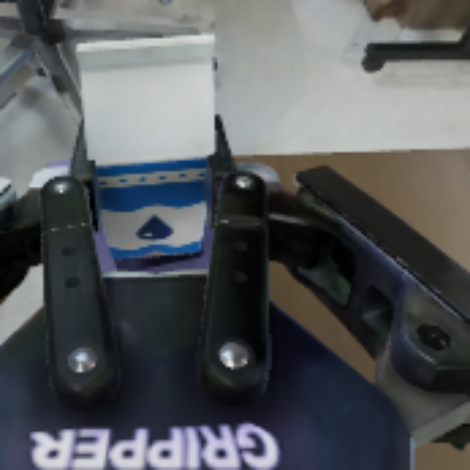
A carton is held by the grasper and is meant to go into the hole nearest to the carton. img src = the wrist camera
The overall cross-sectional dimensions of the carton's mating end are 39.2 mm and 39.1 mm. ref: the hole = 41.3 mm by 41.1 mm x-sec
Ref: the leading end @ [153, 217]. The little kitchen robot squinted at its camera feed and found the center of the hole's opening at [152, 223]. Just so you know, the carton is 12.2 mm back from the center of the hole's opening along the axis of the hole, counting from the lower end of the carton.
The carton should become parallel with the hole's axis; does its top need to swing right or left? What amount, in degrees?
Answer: Right, 4 degrees
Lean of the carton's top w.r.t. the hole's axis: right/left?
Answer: Left
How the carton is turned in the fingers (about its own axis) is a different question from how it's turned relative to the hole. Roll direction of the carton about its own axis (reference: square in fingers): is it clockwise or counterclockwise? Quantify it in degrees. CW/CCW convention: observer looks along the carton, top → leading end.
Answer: Counterclockwise, 3 degrees
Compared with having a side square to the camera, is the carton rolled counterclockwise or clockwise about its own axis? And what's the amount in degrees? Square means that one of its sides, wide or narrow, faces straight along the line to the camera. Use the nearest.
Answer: Counterclockwise, 2 degrees
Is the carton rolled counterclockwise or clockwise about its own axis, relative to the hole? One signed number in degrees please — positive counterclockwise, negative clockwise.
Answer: -8
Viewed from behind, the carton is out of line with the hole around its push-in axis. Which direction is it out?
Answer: Clockwise
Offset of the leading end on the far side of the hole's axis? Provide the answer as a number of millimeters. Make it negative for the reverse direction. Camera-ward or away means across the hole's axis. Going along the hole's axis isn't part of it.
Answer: -2.0
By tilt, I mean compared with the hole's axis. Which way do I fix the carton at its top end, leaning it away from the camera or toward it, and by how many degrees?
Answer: Toward the camera, 3°
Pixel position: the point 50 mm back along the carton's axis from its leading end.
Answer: [150, 156]
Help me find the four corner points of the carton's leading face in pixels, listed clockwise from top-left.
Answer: [110, 184], [189, 178], [200, 253], [113, 260]
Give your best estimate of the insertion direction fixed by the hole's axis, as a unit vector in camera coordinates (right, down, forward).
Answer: [-0.03, 0.50, 0.87]
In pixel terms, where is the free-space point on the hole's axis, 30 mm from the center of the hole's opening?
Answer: [155, 196]
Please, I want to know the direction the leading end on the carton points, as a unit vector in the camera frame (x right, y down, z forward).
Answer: [0.04, 0.55, 0.84]
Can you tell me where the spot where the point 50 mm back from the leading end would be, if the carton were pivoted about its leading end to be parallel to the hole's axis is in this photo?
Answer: [160, 163]
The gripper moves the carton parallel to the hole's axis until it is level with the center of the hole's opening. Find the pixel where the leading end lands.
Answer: [152, 227]
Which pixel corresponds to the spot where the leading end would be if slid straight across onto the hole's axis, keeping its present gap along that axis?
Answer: [153, 213]
